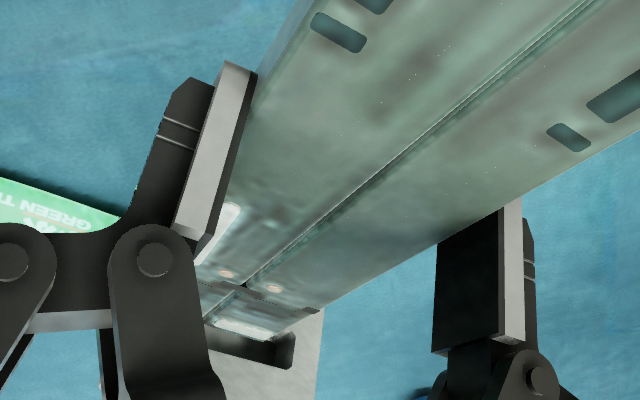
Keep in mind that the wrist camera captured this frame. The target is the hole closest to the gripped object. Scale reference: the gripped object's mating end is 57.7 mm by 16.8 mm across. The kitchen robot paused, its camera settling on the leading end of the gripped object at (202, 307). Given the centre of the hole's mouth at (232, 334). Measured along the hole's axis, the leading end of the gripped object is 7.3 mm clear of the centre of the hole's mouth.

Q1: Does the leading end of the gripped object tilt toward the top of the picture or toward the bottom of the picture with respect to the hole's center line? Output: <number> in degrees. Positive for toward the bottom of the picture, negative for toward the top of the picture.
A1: -3
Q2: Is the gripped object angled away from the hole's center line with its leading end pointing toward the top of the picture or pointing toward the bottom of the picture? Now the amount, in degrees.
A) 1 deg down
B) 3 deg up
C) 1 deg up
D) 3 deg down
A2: B
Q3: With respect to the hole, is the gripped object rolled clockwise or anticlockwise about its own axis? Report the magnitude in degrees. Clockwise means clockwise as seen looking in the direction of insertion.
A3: 1 deg clockwise
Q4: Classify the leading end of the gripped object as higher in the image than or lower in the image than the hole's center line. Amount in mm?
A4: 7.1 mm higher
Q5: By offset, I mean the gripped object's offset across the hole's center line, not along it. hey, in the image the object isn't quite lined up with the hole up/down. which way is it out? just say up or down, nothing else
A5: up
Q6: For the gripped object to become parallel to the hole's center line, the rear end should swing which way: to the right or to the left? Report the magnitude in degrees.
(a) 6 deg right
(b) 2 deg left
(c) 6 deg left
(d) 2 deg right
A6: d
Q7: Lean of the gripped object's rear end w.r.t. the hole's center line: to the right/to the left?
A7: Left
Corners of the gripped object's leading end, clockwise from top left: (140, 269), (269, 309), (261, 343), (128, 304)
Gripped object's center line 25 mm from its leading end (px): (220, 290)
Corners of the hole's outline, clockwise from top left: (171, 295), (296, 332), (291, 371), (160, 336)
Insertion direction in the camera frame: [-0.48, 0.43, 0.77]
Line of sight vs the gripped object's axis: 21 deg
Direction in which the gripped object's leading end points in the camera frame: [-0.44, 0.39, 0.81]
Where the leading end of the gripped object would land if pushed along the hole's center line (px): (197, 312)
